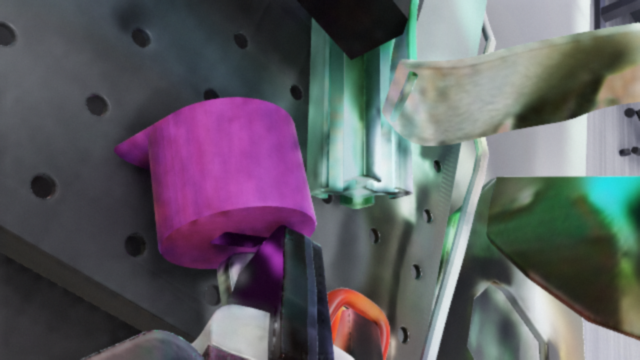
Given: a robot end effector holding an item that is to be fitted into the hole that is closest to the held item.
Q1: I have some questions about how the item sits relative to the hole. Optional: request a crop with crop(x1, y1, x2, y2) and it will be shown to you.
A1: crop(180, 170, 310, 300)
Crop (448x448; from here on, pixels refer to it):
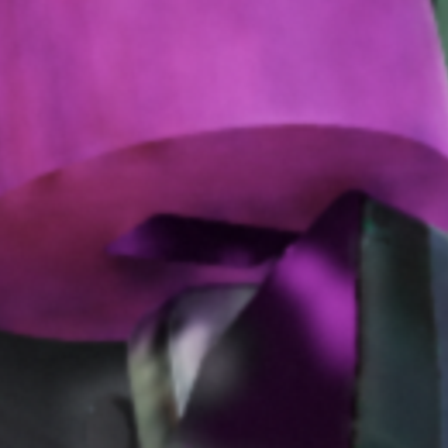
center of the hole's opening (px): (206, 242)
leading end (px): (209, 291)
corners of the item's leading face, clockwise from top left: (126, 305), (163, 281), (291, 278), (253, 300)
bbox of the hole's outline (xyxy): [97, 212, 311, 270]
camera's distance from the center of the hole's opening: 13.9 cm
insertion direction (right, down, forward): [-0.21, -0.88, 0.43]
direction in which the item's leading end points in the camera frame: [-0.20, -0.92, 0.33]
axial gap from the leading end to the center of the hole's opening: 1.2 mm
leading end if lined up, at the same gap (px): (209, 259)
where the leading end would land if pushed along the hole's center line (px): (207, 275)
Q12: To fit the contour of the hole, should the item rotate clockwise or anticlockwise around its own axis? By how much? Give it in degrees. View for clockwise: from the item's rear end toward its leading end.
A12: clockwise, 10°
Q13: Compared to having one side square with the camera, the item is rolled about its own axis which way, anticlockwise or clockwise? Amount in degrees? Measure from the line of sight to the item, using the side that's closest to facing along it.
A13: clockwise, 31°
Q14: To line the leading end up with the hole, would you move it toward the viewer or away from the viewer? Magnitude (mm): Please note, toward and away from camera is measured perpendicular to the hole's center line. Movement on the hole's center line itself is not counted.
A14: toward, 6.0 mm
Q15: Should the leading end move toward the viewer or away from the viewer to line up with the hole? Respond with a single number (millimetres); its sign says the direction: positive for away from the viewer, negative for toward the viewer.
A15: -6.0
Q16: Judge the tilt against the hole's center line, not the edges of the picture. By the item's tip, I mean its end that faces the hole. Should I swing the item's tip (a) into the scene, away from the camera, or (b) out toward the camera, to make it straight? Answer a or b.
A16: a
